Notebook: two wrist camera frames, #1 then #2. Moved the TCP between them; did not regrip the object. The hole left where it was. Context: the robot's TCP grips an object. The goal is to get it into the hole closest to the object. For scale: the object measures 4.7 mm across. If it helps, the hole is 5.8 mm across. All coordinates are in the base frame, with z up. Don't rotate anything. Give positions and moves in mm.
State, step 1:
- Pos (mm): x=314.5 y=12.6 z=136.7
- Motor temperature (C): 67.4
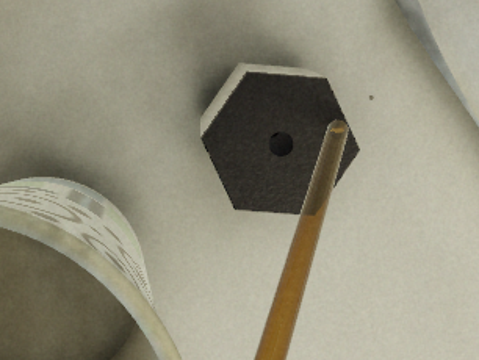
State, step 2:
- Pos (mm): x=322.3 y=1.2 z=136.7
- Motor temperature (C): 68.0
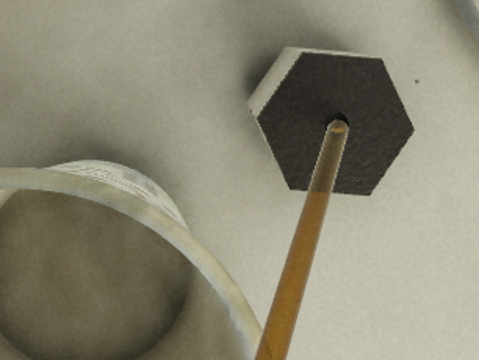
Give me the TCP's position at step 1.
x=314.5 y=12.6 z=136.7

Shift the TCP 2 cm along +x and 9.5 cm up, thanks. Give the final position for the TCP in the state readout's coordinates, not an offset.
x=342.3 y=1.2 z=231.7
